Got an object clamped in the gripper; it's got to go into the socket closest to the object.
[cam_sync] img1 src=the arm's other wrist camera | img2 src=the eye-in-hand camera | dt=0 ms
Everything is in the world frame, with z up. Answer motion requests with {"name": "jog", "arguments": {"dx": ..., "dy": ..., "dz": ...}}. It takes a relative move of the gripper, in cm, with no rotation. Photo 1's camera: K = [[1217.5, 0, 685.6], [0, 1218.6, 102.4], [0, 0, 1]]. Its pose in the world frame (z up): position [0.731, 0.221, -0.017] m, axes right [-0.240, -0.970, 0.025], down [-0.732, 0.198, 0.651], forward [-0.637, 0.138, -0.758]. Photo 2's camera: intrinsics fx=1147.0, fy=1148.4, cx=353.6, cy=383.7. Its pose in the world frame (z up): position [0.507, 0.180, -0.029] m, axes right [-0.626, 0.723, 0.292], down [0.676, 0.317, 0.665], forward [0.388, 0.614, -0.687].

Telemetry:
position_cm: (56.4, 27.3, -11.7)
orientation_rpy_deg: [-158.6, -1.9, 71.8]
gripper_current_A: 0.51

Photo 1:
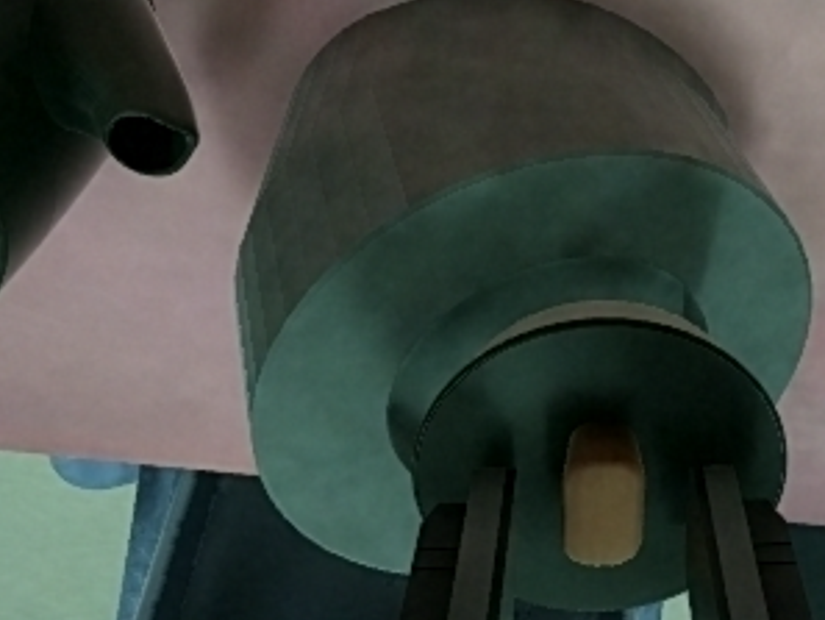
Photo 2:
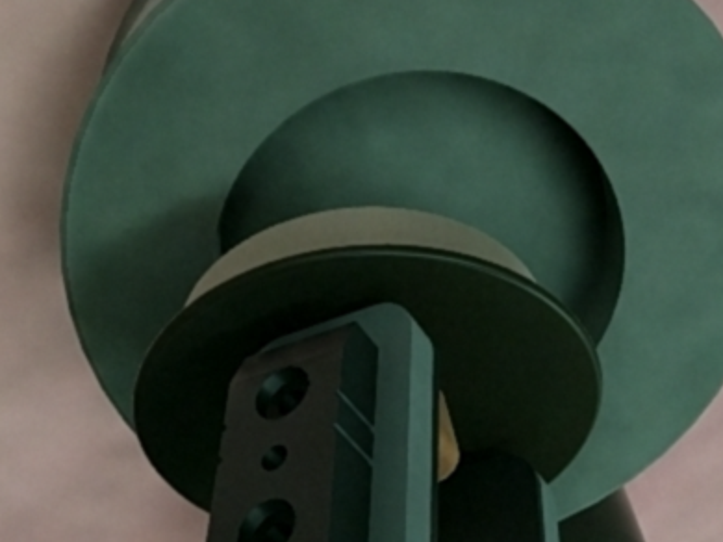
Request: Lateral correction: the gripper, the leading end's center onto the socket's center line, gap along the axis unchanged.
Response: {"name": "jog", "arguments": {"dx": -0.7, "dy": 0.5, "dz": 0.2}}

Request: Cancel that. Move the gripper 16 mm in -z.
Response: {"name": "jog", "arguments": {"dx": 0.0, "dy": 0.0, "dz": -1.6}}

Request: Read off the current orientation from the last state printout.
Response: [-158.6, -1.9, 71.8]
